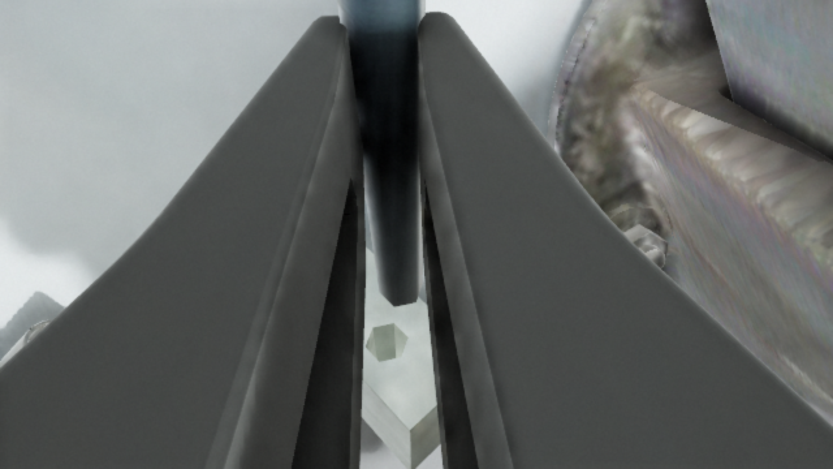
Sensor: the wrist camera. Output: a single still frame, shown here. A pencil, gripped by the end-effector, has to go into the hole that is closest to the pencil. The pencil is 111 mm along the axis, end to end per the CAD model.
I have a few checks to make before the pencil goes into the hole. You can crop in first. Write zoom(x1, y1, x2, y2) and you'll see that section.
zoom(260, 150, 540, 430)
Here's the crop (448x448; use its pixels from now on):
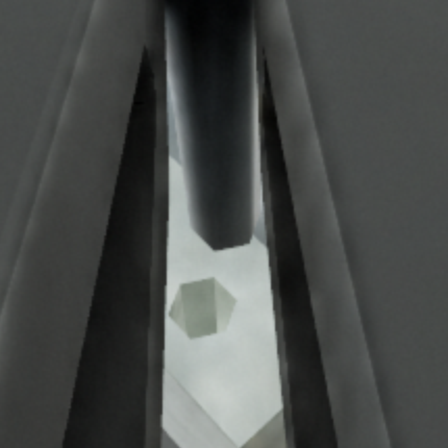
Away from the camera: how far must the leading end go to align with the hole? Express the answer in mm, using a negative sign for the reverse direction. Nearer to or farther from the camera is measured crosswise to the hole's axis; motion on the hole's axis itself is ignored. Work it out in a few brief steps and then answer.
Leading end at [225, 220], hole at [202, 307]
Gap along the axis ≈ 20.9 mm
Pushed straight in, it lands at [228, 302]
Its miss has a component of 3.2 px away from the camera
Scale that way ≈ 7.41 px/mm
Offset = 3.2 / 7.41 = 0.4 mm
So: -0.4
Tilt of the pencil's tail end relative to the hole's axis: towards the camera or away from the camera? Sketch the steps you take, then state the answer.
If it were straight, the pencil would be seen about 29° from end-on
It's seen about 25° from end-on
Its tail end leans 29 - 25 = 4° towards the camera, so its leading end points away from the camera
So: towards
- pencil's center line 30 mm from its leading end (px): [214, 59]
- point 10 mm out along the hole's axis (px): [199, 272]
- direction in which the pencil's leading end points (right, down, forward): [0.01, 0.50, 0.86]
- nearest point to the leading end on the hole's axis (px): [195, 226]
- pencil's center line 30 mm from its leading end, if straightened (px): [219, 37]
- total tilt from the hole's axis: 4°
